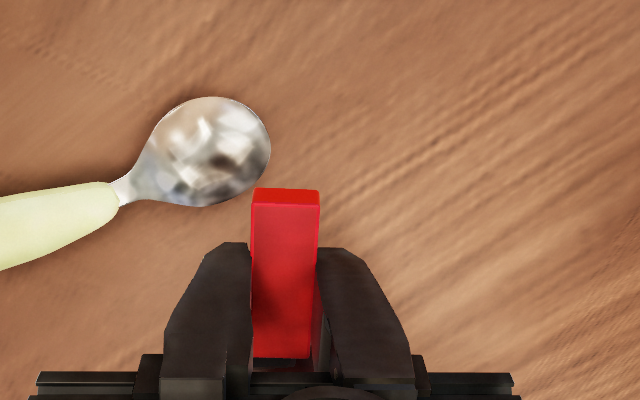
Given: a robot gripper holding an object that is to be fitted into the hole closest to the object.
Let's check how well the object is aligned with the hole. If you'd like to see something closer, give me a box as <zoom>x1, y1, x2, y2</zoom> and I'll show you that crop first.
<zoom>150, 110, 430, 390</zoom>
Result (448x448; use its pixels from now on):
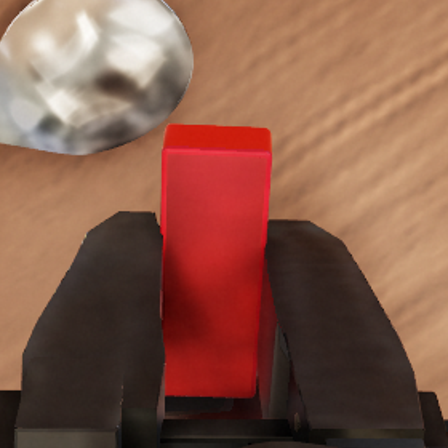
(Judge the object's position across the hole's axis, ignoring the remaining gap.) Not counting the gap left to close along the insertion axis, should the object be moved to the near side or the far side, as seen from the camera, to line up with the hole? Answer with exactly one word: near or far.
far
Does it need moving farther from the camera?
Yes.
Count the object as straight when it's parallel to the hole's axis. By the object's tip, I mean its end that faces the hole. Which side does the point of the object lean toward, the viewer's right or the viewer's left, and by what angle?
The viewer's left, 15°
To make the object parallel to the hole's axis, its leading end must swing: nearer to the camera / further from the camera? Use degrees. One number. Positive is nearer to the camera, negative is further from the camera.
-1
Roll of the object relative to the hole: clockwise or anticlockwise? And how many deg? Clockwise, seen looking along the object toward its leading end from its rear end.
anticlockwise, 4 deg
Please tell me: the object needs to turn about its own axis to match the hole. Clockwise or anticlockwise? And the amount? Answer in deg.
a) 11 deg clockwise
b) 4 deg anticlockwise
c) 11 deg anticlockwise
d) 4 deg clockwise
d
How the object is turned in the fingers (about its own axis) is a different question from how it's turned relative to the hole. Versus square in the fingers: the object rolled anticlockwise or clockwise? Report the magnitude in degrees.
clockwise, 2 deg
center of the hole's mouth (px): [174, 387]
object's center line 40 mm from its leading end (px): [216, 186]
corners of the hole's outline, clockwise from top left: [127, 369], [229, 360], [224, 407], [117, 415]
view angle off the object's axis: 47 deg
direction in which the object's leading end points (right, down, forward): [-0.07, 0.87, 0.49]
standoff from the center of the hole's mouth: 2.6 mm
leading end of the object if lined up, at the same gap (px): [171, 377]
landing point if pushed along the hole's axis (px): [210, 391]
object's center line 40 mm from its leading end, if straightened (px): [153, 203]
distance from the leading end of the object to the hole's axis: 6.9 mm
